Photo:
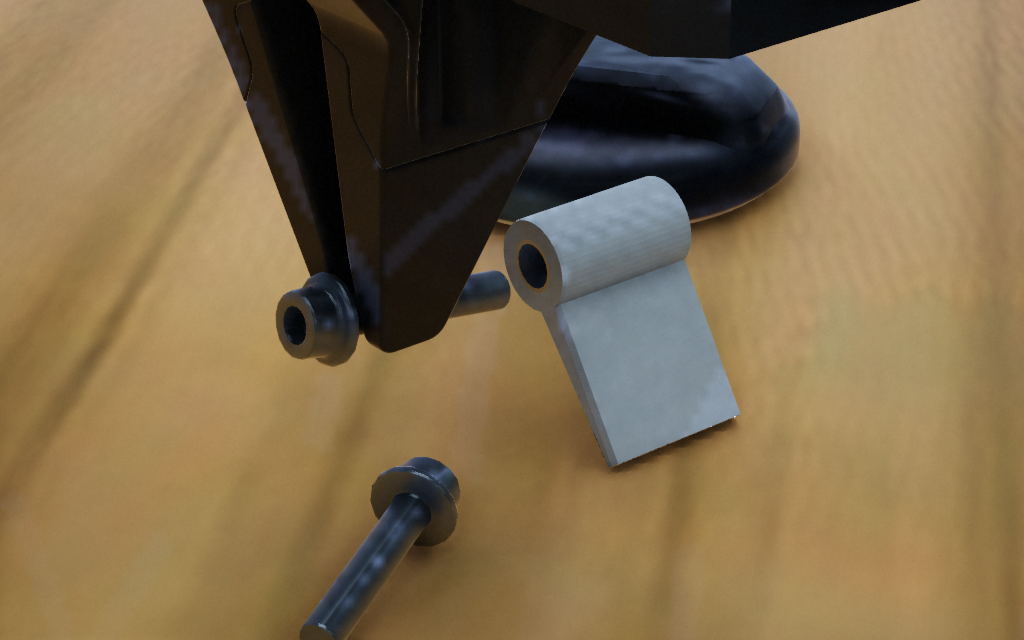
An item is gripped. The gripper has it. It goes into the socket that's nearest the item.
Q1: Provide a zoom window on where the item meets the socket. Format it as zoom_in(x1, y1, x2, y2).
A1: zoom_in(410, 180, 580, 350)
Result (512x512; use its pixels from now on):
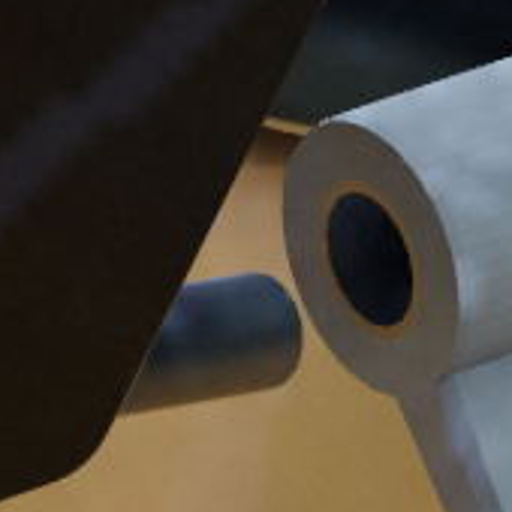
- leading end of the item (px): (269, 329)
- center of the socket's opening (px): (369, 259)
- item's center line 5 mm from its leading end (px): (188, 343)
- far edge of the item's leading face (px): (233, 341)
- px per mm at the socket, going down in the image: 20.4
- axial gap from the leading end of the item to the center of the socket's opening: 8.0 mm
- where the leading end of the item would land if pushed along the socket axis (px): (400, 283)
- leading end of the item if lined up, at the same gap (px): (238, 305)
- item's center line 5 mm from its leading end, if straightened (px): (186, 359)
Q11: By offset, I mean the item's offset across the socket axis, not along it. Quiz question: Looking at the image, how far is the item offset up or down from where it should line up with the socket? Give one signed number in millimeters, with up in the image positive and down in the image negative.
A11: -1.6 mm
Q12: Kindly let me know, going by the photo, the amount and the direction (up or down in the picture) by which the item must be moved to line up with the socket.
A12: Up, 1.6 mm
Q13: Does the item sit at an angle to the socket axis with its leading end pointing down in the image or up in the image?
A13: down
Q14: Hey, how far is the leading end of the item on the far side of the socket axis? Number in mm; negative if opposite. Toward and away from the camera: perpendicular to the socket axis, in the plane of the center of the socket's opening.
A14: -1.8
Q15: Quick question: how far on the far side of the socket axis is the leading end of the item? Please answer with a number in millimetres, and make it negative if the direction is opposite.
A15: -1.8
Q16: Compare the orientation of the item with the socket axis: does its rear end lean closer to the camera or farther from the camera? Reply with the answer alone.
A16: closer
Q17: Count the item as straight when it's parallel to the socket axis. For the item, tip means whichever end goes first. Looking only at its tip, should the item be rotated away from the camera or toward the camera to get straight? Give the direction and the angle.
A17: Toward the camera, 6.2°
